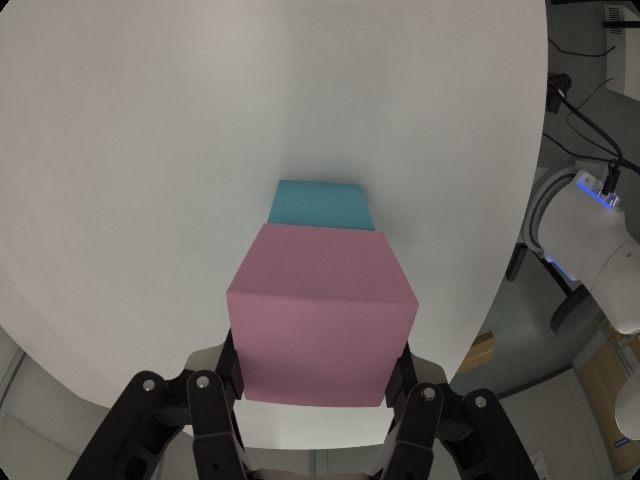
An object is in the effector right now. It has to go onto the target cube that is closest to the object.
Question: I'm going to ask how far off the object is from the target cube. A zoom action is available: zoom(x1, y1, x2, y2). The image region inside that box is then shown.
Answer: zoom(170, 80, 500, 410)
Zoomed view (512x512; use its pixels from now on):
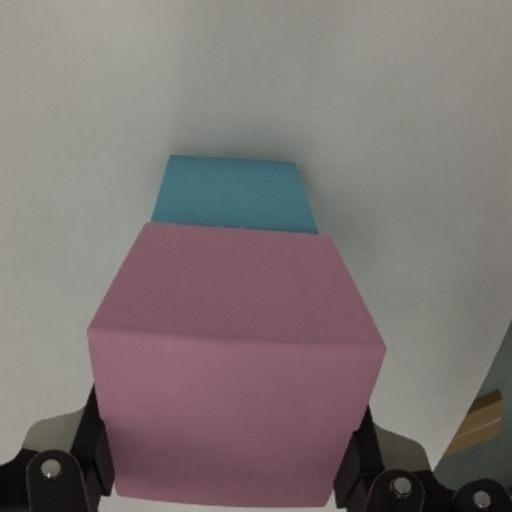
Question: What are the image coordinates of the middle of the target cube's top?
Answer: (229, 291)
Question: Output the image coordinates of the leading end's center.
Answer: (231, 308)
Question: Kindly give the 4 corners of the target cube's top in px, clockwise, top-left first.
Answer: (148, 221), (320, 231), (292, 345), (155, 339)
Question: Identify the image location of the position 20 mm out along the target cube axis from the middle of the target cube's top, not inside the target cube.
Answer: (229, 329)
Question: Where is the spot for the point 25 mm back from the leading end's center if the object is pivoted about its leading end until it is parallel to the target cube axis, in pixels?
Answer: (232, 364)
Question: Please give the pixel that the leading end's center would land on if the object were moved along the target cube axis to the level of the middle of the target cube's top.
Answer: (231, 279)
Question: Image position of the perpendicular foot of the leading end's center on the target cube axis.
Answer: (229, 320)
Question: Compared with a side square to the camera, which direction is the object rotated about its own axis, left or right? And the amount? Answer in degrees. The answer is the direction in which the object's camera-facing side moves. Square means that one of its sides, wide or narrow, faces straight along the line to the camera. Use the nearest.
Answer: 3 deg right
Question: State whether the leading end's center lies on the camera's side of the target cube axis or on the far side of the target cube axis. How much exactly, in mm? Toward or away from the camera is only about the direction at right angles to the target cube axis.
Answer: 6.4 mm to the camera's side
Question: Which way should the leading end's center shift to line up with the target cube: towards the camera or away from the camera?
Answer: Away
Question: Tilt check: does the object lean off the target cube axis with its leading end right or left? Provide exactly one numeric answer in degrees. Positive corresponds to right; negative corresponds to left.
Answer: 1
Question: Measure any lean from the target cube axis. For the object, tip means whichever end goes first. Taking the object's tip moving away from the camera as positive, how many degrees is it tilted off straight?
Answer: 12°
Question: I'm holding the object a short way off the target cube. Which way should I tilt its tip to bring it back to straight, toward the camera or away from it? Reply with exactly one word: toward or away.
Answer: toward
